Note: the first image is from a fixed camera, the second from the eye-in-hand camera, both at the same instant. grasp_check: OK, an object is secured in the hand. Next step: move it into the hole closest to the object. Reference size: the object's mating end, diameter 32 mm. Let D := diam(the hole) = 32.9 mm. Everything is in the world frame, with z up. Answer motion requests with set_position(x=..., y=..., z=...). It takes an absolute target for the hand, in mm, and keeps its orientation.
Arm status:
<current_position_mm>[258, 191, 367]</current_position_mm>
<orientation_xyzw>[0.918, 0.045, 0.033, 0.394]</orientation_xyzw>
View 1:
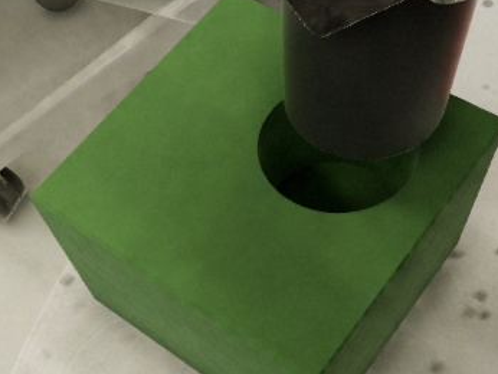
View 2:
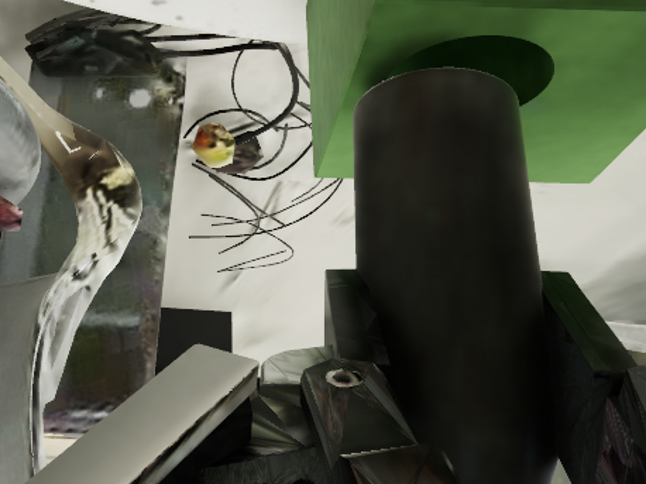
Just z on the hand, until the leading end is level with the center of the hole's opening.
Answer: set_position(x=258, y=191, z=361)
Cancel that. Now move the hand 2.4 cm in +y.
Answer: set_position(x=258, y=215, z=367)
